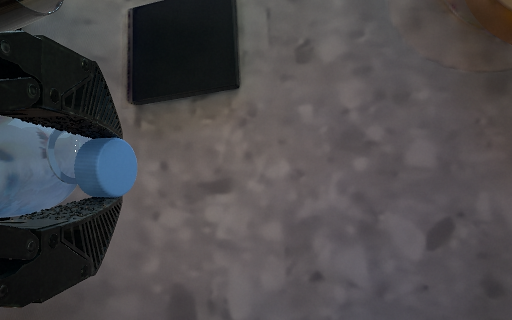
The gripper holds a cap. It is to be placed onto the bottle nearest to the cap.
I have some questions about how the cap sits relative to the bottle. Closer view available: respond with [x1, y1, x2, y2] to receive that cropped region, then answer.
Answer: [10, 90, 160, 240]
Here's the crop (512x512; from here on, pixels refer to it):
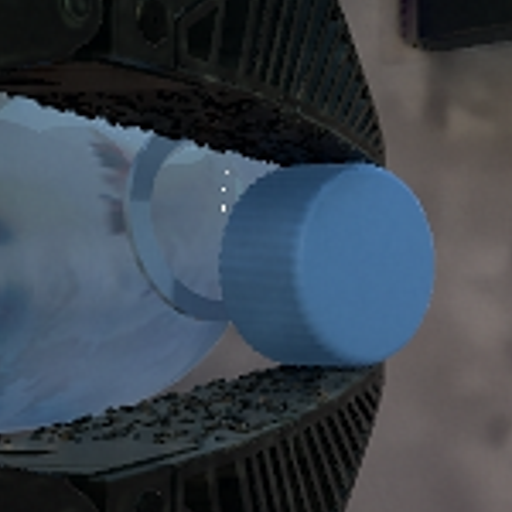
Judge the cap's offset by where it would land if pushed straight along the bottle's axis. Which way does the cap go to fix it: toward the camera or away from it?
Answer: Away from the camera, 1.4 mm.
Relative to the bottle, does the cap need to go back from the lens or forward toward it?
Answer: Back from the lens, 1.4 mm.
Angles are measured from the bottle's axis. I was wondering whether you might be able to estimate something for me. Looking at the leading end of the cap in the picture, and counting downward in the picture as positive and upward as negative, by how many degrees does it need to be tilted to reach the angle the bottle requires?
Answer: +5°
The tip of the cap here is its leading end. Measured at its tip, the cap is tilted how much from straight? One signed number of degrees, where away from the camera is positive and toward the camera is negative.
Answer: +5°
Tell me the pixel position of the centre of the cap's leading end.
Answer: [299, 265]
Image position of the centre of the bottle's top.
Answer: [269, 211]
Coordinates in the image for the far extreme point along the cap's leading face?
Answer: [368, 254]
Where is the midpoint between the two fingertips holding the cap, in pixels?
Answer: [348, 265]
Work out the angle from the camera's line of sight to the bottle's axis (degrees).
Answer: 50 degrees
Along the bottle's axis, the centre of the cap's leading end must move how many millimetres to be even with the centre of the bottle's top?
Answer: 4.8 mm
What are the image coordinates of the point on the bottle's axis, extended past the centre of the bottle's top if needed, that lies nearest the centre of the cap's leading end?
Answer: [296, 208]
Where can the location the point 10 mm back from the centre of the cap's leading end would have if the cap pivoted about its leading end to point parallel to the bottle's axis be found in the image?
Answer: [355, 258]
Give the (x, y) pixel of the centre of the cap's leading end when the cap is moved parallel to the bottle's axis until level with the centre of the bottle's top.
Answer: [272, 268]
